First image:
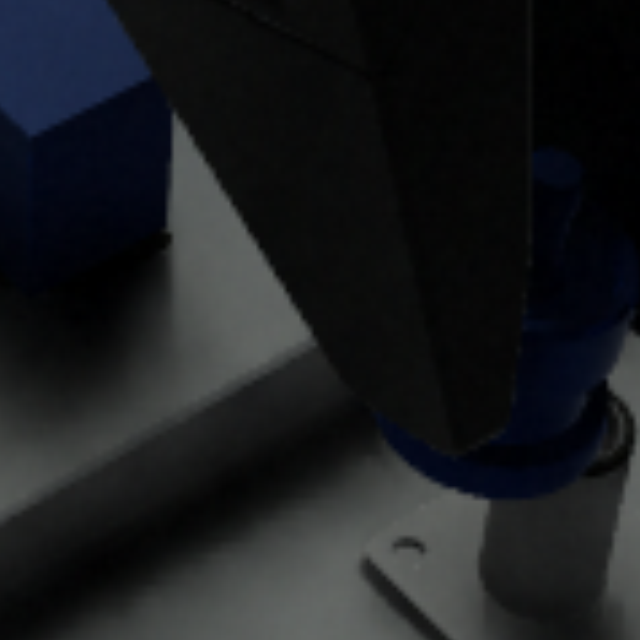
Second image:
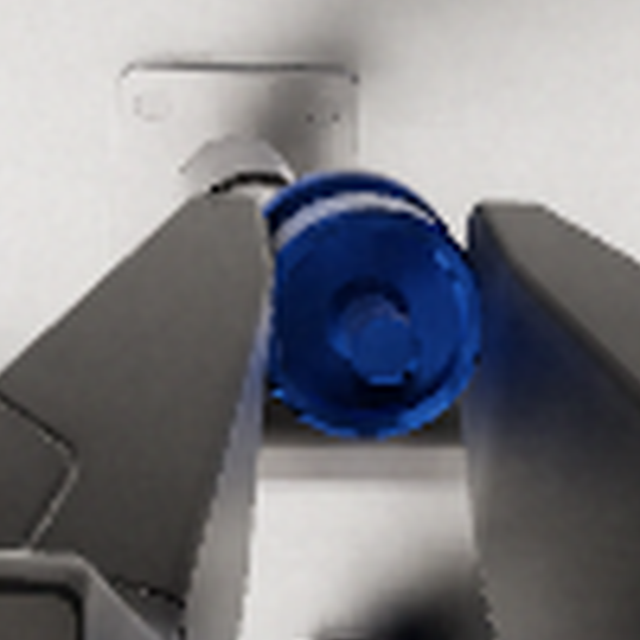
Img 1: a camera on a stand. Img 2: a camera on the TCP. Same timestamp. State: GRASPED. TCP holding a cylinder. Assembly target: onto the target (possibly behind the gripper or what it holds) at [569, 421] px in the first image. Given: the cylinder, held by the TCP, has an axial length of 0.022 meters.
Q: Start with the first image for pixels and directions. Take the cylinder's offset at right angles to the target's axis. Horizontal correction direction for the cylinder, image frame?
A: right
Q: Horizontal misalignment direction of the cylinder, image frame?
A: left
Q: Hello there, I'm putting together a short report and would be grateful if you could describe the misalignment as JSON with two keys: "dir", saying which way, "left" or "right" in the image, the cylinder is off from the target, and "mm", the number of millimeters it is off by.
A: {"dir": "left", "mm": 5}
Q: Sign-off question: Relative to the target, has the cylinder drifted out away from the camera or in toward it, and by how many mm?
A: In toward the camera, 3 mm
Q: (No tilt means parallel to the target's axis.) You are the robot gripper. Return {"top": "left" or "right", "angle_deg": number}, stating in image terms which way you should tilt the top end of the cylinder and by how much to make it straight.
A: {"top": "left", "angle_deg": 5}
